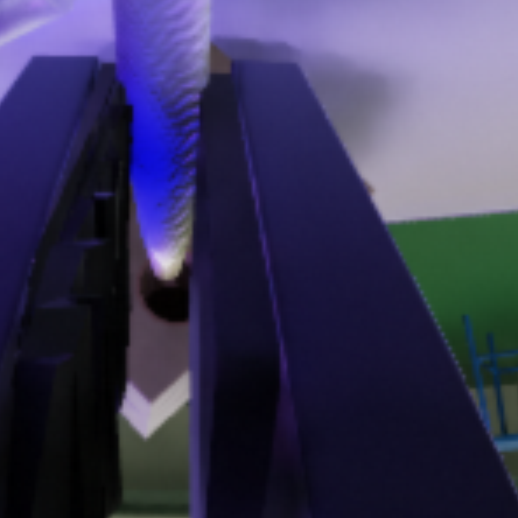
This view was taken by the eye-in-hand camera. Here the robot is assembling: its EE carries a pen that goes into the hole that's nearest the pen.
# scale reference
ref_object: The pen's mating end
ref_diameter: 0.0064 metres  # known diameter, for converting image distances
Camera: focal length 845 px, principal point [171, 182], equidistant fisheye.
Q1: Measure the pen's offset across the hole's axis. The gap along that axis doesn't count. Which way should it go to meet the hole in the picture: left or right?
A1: Right
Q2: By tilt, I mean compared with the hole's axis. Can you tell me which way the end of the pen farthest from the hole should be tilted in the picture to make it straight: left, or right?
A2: Right
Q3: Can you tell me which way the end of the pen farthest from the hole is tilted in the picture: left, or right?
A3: Left
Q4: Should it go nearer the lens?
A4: No
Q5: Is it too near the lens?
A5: Yes
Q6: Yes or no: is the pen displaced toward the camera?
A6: Yes
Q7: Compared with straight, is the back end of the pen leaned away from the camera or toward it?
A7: Away from the camera
